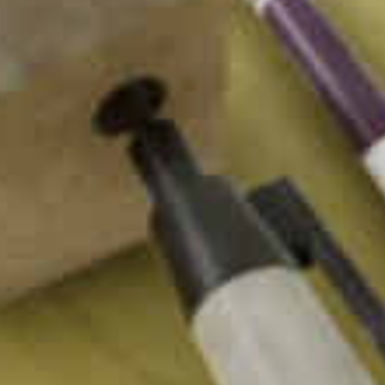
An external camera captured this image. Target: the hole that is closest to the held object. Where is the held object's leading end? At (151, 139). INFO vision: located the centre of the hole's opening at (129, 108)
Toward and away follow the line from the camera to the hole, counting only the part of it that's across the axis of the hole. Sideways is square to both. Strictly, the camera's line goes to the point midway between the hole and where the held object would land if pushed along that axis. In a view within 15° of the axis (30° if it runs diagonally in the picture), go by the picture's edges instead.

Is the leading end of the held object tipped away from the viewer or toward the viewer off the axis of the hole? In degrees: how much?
Away, 16°

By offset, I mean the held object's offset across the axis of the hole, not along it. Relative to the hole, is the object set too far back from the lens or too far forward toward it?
Too far forward toward the lens, 1.8 mm.

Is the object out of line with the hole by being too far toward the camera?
Yes

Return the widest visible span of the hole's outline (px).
84 px

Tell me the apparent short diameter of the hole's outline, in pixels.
46 px

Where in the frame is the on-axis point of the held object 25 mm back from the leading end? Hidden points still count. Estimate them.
(253, 318)

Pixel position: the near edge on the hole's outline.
(117, 87)

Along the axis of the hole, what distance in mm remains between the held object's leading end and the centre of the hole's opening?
6.0 mm

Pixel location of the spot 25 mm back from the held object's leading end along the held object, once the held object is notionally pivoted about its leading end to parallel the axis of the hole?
(267, 349)

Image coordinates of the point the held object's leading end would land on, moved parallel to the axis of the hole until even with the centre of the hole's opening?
(128, 97)

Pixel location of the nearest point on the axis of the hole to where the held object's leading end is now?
(152, 149)
